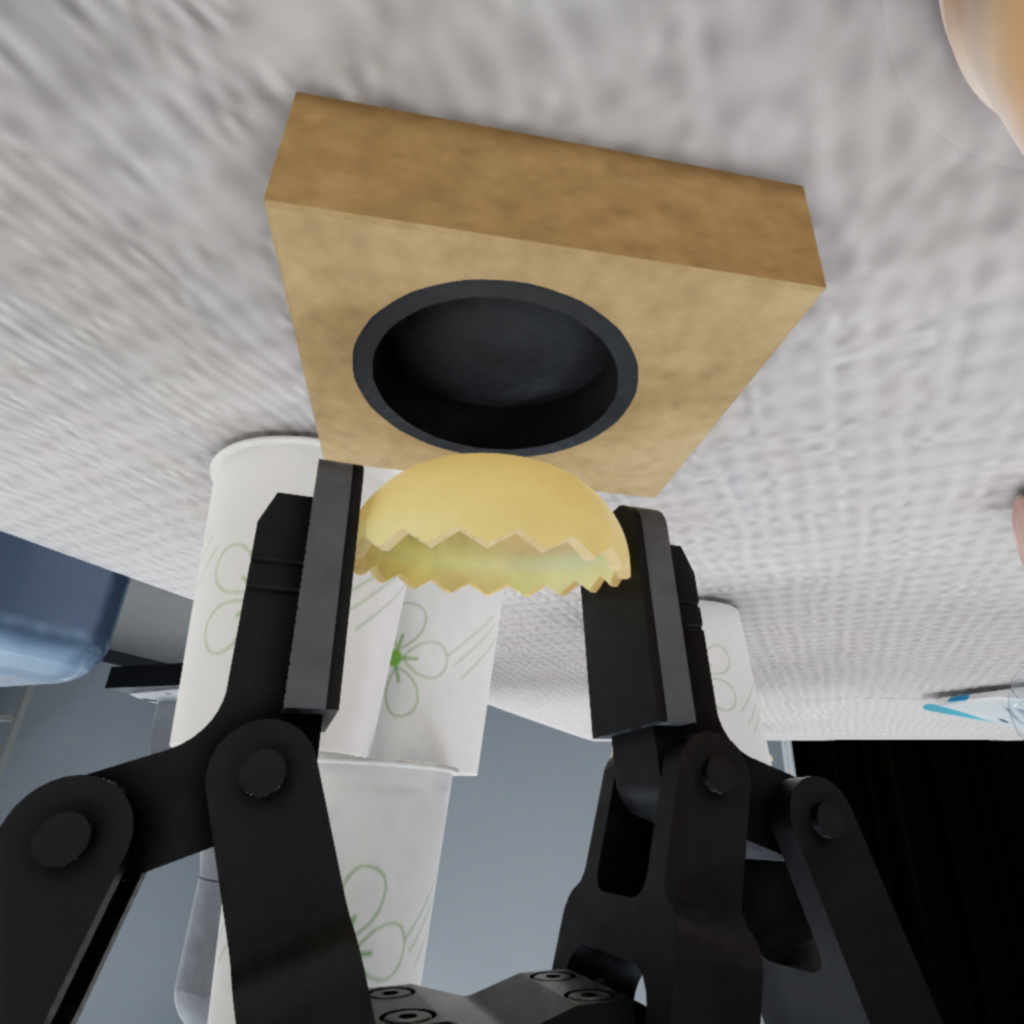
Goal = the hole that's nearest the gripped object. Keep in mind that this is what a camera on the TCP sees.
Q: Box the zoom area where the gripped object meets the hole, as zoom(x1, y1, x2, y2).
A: zoom(240, 110, 760, 630)
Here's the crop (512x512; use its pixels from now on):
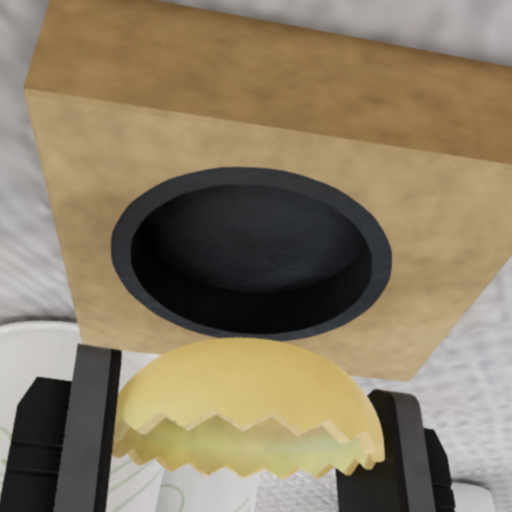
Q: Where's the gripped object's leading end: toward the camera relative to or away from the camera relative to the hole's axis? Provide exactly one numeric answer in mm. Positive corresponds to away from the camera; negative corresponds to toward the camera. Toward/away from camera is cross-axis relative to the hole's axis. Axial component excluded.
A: 0
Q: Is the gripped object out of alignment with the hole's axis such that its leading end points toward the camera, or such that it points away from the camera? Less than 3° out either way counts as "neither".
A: Toward
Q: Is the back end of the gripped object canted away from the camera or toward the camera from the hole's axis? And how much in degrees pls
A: Away, 9°
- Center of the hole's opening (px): [251, 272]
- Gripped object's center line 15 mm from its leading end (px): [245, 439]
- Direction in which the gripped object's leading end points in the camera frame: [0.04, -0.96, 0.28]
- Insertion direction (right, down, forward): [0.04, -0.90, 0.43]
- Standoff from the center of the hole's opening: 19 mm
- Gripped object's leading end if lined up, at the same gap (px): [246, 357]
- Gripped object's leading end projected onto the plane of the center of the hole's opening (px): [254, 270]
